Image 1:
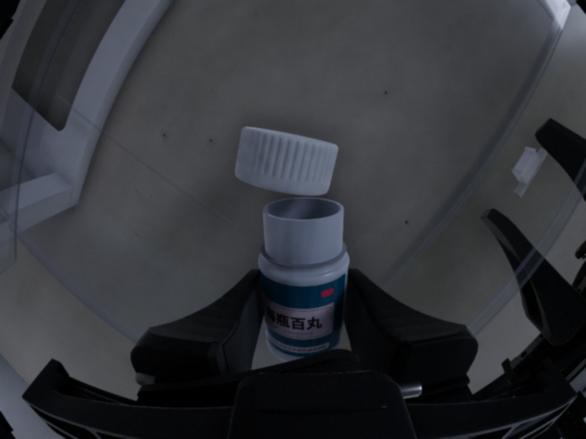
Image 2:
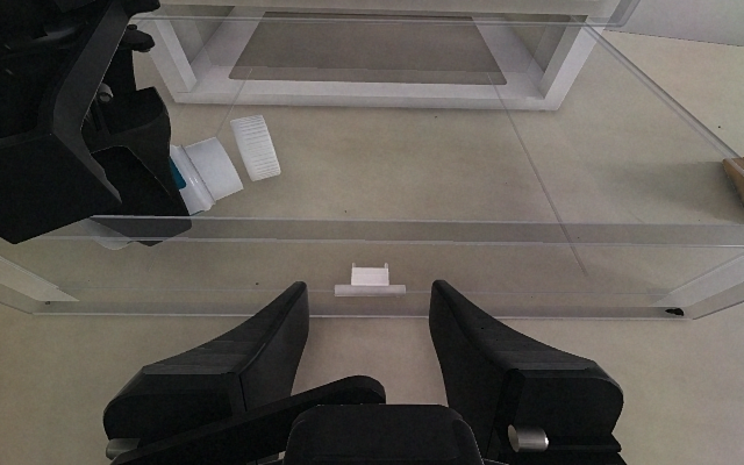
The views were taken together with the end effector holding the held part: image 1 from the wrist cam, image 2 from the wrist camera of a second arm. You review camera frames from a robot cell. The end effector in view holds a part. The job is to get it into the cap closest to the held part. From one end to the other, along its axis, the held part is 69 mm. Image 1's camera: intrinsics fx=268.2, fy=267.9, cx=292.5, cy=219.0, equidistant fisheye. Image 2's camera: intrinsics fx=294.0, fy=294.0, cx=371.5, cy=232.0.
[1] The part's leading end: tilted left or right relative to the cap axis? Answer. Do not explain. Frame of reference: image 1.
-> Left
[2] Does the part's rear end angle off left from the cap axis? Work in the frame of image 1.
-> No
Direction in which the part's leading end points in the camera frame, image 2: [0.80, -0.47, 0.37]
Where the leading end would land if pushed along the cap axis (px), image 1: (307, 187)
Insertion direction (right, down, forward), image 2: [0.92, -0.31, 0.25]
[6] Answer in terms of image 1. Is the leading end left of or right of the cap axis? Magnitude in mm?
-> 10.1 mm right
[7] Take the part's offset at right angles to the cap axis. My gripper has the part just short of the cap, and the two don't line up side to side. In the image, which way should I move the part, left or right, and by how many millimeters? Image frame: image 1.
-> Left, 10.1 mm
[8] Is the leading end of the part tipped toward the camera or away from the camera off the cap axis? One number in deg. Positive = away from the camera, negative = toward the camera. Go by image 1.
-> 0.1
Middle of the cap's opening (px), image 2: (241, 152)
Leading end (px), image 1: (303, 207)
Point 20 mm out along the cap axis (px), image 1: (272, 229)
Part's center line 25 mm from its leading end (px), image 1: (303, 265)
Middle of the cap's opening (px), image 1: (281, 181)
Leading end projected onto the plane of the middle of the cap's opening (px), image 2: (243, 160)
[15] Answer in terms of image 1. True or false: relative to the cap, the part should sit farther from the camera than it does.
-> True
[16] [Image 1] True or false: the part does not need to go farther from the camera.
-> False
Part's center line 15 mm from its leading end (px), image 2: (202, 174)
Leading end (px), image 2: (229, 163)
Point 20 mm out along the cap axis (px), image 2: (206, 160)
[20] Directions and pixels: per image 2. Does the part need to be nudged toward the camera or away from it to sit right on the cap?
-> Away from it
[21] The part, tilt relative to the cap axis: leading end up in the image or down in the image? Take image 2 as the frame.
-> Up
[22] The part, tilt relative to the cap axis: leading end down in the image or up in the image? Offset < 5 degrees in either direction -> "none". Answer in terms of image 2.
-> Up
